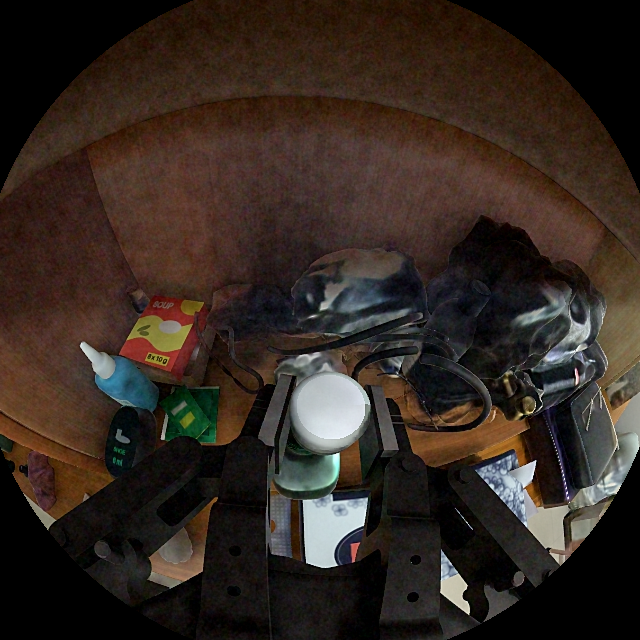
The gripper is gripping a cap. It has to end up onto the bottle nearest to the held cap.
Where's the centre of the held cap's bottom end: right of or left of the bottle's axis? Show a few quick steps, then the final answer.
Leading end at [324, 422], bottle at [304, 426]
Gap along the axis ≈ 8.5 mm
Pushed straight on, it lands at [323, 426]
Its miss has a component of 18.8 px right
Scale that way ≈ 2.09 px/mm
Offset = 18.8 / 2.09 = 9.0 mm
Answer: right

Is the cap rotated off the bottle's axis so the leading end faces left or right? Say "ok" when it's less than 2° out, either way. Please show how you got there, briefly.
Leading end at [324, 422]
20 mm back along its center line: [330, 409]
If it were straight, that would be at [329, 408]
The difference has a component of 0.7 px right
At about 2.67 px/mm, that's 0.7 / 2.67 = 0.3 mm
Its back end leans asin(0.3 / 20) = 1° that way, so its leading end points left
Answer: ok

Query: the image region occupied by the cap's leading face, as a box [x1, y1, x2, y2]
[290, 391, 358, 455]

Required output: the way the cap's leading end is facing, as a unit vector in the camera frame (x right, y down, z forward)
[-0.08, 0.63, 0.77]
